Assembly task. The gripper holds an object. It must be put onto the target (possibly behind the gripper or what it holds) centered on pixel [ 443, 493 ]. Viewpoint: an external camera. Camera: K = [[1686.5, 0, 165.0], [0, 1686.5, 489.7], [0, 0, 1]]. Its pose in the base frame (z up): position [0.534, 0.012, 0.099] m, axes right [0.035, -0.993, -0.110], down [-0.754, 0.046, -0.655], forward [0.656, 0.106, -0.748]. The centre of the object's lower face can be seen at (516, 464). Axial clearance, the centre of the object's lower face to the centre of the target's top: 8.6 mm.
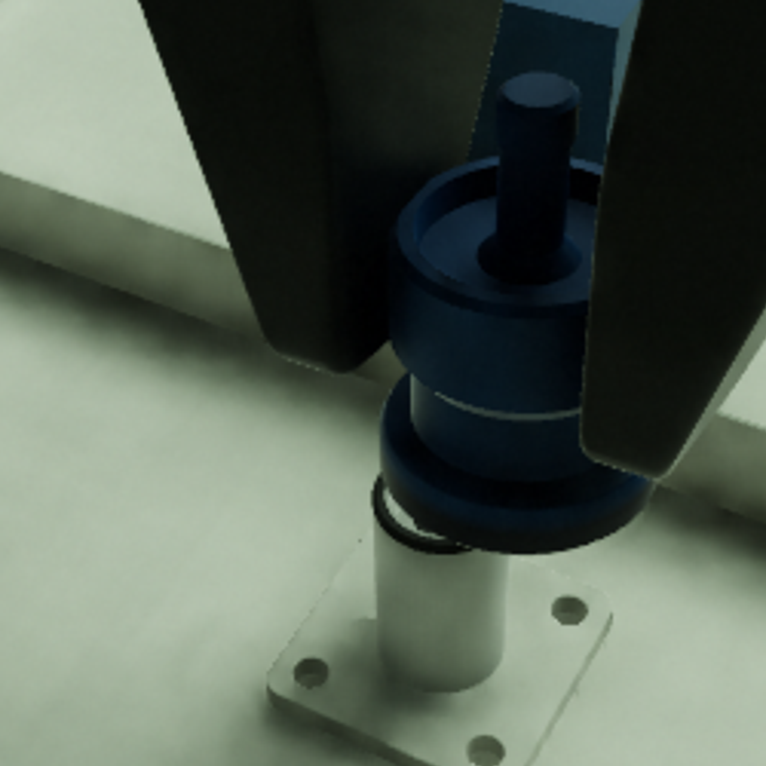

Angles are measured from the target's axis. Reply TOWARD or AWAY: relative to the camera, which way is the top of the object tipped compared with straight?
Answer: AWAY
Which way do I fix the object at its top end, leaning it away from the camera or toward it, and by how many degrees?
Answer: Toward the camera, 6°
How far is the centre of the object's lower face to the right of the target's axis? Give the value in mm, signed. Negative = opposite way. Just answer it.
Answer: 4.0
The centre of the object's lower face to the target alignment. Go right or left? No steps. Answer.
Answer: left
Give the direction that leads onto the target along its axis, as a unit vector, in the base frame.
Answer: [0.00, 0.00, -1.00]
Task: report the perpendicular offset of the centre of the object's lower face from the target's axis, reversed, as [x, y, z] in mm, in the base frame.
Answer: [5.6, 3.3, 0.0]
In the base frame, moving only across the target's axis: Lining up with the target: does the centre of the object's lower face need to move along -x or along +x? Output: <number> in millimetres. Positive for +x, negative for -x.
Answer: 5.6
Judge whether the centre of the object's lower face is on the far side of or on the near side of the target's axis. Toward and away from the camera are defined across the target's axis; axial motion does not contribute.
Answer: near side
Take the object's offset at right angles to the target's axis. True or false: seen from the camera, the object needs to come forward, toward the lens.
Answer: False
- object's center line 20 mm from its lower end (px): (535, 132)
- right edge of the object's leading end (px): (658, 469)
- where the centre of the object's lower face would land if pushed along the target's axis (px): (510, 565)
